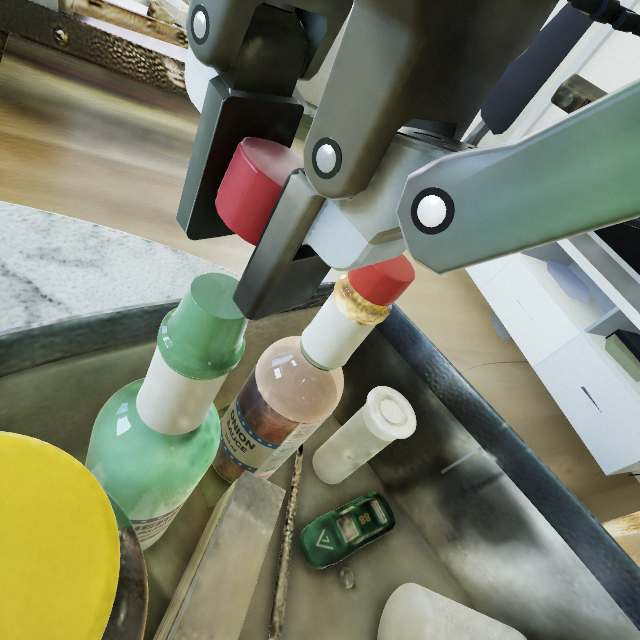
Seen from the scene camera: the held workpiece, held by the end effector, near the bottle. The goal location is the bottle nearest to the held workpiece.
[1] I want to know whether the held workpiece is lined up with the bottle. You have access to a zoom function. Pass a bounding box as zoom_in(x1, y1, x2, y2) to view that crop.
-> zoom_in(130, 110, 380, 360)
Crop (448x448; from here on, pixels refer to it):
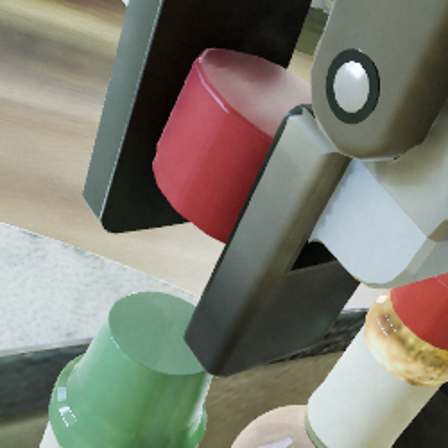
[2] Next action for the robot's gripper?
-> Tilt the held workpiece's rear end 4° to the left and 2° nearer to the camera, pivoting on its leading end. Shift the held workpiece 1.3 mm to the left and 1.4 mm nearer to the camera. Then slide it straight on.
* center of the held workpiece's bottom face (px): (237, 200)
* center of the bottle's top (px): (166, 331)
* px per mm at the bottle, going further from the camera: 4.4
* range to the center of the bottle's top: 11.1 cm
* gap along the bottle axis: 25.1 mm
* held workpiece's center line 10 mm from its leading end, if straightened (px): (266, 136)
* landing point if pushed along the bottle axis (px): (177, 329)
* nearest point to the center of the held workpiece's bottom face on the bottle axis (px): (225, 201)
